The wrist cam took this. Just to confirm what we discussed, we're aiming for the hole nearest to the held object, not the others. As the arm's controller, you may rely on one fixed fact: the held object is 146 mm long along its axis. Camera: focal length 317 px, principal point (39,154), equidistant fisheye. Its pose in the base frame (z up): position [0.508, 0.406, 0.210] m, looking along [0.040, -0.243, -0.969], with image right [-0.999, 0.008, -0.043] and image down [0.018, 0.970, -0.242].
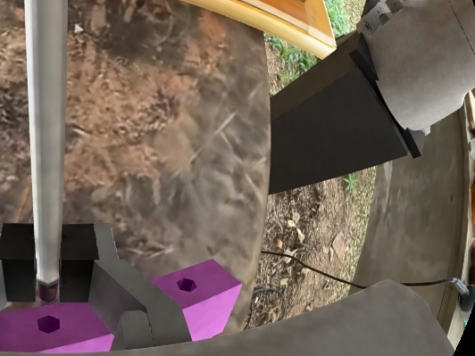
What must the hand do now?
Tilt the held object's tail end 17.5° to the far side, pivoting on its leading end. Then guide it straight in.

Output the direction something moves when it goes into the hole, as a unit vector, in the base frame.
[-0.01, 0.85, -0.53]

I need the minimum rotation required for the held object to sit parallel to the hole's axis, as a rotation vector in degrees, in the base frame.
[17, 1, 1]

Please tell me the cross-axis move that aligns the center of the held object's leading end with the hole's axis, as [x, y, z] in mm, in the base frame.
[0.3, 0.1, 0.2]
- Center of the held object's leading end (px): (48,295)
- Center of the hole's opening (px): (48,324)
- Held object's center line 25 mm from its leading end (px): (48,256)
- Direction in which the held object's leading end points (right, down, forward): [0.02, 0.81, 0.58]
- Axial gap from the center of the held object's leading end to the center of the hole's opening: 16 mm
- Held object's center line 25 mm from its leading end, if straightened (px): (45,239)
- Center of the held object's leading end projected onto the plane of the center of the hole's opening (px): (49,323)
